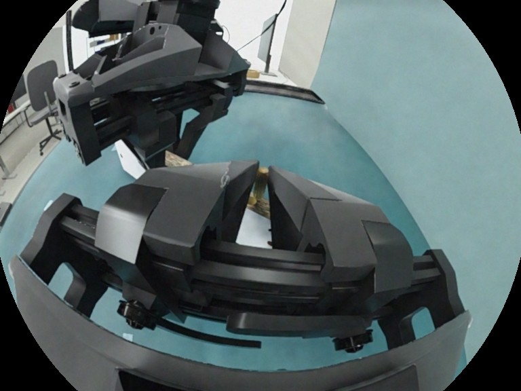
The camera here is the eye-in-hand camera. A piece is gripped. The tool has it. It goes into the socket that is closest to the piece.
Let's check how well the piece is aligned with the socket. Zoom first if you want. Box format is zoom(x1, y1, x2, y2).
zoom(210, 130, 310, 230)
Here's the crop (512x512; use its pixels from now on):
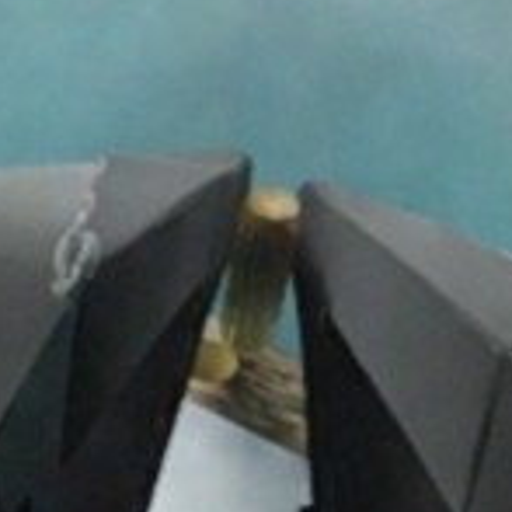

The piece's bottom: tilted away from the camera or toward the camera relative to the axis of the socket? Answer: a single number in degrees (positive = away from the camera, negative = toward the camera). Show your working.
Bottom at (245, 342)
20 mm back along its center line: (267, 231)
If it were straight, that would be at (269, 230)
The difference has a component of 1.3 px toward the camera
At about 5.22 px/mm, that's 1.3 / 5.22 = 0.2 mm
Its top leans asin(0.2 / 20) = 1° that way, so its bottom points away from the camera
Answer: 1

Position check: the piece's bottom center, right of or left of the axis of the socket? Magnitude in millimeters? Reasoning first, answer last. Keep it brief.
Bottom at (245, 342), socket at (207, 360)
Gap along the axis ≈ 3.3 mm
Pushed straight in, it lands at (241, 358)
Its miss has a component of 33.2 px right
Scale that way ≈ 7.27 px/mm
Offset = 33.2 / 7.27 = 4.6 mm
Answer: right, 4.6 mm

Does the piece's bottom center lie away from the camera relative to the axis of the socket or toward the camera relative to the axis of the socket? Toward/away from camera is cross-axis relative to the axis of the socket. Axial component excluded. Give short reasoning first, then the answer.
Bottom at (245, 342), socket at (207, 360)
Gap along the axis ≈ 3.3 mm
Pushed straight in, it lands at (241, 358)
Its miss has a component of 8.6 px away from the camera
Scale that way ≈ 5.35 px/mm
Offset = 8.6 / 5.35 = 1.6 mm
Answer: away
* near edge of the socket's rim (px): (202, 382)
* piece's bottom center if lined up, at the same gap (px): (210, 344)
